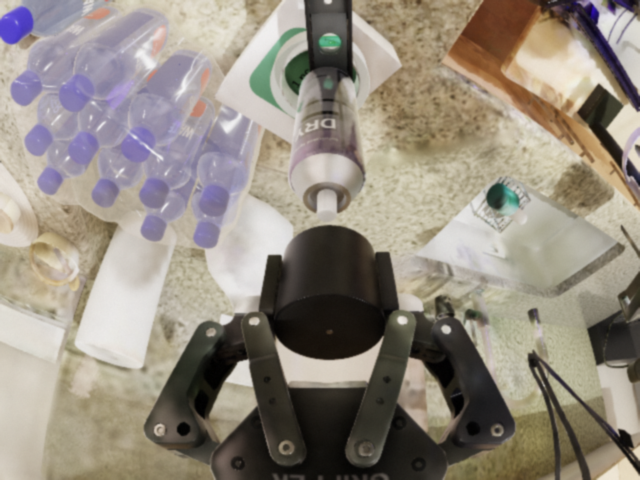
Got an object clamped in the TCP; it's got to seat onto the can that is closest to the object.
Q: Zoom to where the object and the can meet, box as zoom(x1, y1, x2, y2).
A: zoom(230, 170, 420, 360)
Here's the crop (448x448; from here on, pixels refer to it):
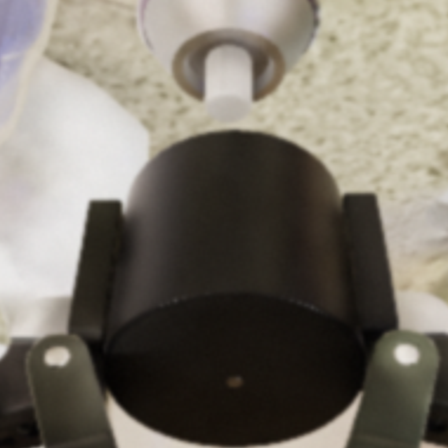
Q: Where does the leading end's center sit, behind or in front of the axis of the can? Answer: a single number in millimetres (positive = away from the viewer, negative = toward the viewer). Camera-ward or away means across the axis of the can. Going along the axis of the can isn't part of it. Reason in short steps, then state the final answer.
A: Leading end at (234, 218), can at (228, 109)
Gap along the axis ≈ 28.1 mm
Pushed straight on, it lands at (234, 125)
Its miss has a component of 15.4 px away from the viewer
Scale that way ≈ 2.52 px/mm
Offset = 15.4 / 2.52 = 6.1 mm
Answer: 6.1
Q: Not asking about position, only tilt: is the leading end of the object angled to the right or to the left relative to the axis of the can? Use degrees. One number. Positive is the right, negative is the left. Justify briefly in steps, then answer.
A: Leading end at (234, 218)
30 mm back along its center line: (234, 314)
If it were straight, that would be at (233, 334)
The difference has a component of 0.3 px to the right
At about 4.72 px/mm, that's 0.3 / 4.72 = 0.1 mm
Its rear end leans asin(0.1 / 30) = 0° that way
Answer: 0
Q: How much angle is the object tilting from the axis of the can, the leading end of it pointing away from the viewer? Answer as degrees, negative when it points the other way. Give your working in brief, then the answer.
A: If it were straight, the object would be seen about 58° from end-on
It's seen about 42° from end-on
Its rear end leans 58 - 42 = 16° toward the viewer, so its leading end points away from the viewer
Answer: 16
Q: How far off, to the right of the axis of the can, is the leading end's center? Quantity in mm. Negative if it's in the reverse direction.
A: 1.7
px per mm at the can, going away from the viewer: 2.6
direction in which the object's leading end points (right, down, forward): [0.02, -0.62, 0.79]
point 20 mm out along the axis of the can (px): (227, 174)
